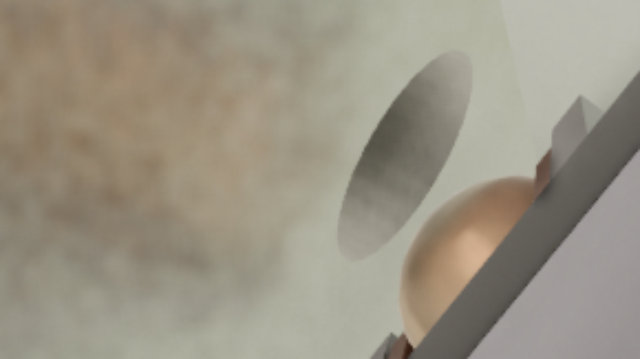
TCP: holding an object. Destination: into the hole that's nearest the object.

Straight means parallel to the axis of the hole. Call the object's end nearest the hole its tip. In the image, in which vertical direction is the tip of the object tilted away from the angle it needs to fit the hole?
Up
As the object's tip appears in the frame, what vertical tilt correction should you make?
Tip tilted down
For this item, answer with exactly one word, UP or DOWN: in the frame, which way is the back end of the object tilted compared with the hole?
DOWN
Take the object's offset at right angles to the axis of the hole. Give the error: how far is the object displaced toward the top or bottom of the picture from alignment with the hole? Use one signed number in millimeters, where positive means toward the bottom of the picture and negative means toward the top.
+3.2 mm
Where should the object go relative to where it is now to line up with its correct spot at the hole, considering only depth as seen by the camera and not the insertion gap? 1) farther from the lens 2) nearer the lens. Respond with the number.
1
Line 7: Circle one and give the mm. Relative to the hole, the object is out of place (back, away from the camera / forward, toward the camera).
Forward, toward the camera, 6.9 mm
